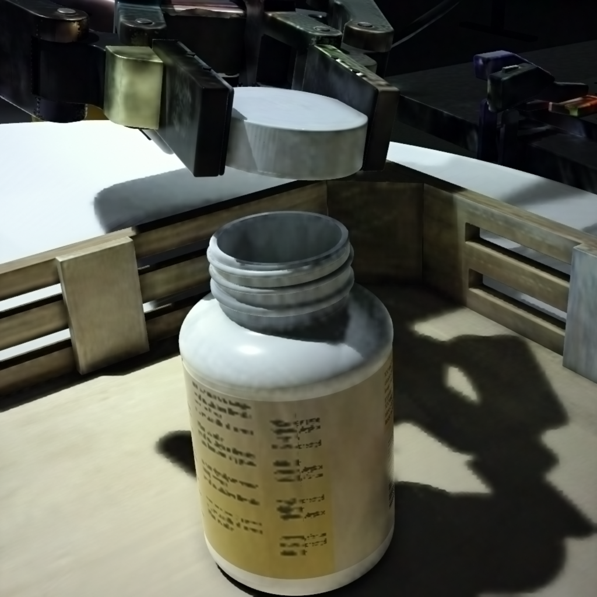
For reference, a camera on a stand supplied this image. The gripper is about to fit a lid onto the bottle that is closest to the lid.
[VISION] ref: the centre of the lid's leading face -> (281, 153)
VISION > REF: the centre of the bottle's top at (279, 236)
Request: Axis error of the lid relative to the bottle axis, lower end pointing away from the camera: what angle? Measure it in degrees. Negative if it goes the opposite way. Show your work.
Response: Lower end at (281, 153)
10 mm back along its center line: (286, 113)
If it were straight, that would be at (278, 113)
The difference has a component of 0.3 px further from the camera
At about 1.14 px/mm, that's 0.3 / 1.14 = 0.3 mm
Its top leans asin(0.3 / 10) = 2° that way, so its lower end points nearer to the camera
So: -2
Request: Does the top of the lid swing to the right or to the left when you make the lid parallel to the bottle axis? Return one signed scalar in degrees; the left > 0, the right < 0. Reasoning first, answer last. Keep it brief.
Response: Lower end at (281, 153)
10 mm back along its center line: (286, 113)
If it were straight, that would be at (278, 113)
The difference has a component of 7.5 px to the right
At about 4.18 px/mm, that's 7.5 / 4.18 = 1.8 mm
Its top leans asin(1.8 / 10) = 10° that way, so its lower end points to the left
So: 10
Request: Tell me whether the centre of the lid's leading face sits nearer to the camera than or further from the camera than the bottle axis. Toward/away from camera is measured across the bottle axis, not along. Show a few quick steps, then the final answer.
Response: Lower end at (281, 153), bottle at (279, 236)
Gap along the axis ≈ 19.7 mm
Pushed straight on, it lands at (286, 228)
Its miss has a component of 8.0 px further from the camera
Scale that way ≈ 1.55 px/mm
Offset = 8.0 / 1.55 = 5.2 mm
So: Further
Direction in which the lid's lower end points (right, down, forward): [-0.12, 0.90, 0.42]
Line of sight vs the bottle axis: 67°
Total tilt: 10°
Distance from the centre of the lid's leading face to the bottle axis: 5.4 mm
